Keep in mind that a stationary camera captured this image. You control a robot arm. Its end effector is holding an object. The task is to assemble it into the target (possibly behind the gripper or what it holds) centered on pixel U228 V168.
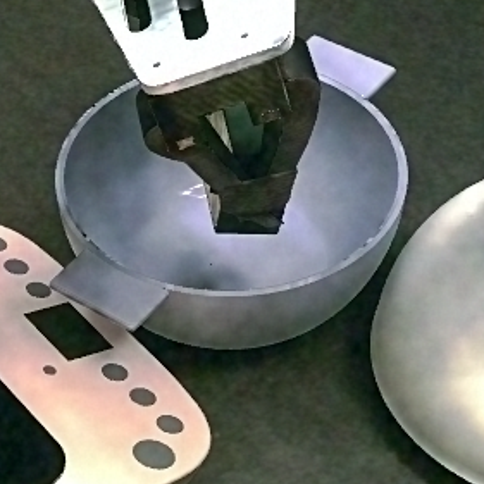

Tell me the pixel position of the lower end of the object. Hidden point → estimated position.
(237, 199)
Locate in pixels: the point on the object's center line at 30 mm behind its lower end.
(254, 132)
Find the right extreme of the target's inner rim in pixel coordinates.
(399, 167)
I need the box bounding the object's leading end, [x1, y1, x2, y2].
[198, 164, 278, 236]
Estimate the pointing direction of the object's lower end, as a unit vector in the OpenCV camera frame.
[-0.06, 0.69, 0.72]
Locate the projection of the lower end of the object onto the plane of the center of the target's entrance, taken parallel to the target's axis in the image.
(237, 205)
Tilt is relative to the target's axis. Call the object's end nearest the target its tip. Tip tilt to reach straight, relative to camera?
2.0° away from the camera.
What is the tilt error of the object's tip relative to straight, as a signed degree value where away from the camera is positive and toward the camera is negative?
-2.0°
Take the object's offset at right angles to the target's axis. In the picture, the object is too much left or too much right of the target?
Too much right
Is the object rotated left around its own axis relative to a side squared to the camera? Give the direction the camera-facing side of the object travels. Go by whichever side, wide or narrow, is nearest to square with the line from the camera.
no
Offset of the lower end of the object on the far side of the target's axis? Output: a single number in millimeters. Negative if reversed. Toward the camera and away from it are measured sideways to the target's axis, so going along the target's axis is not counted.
-18
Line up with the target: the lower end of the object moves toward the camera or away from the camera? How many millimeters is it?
away, 18 mm
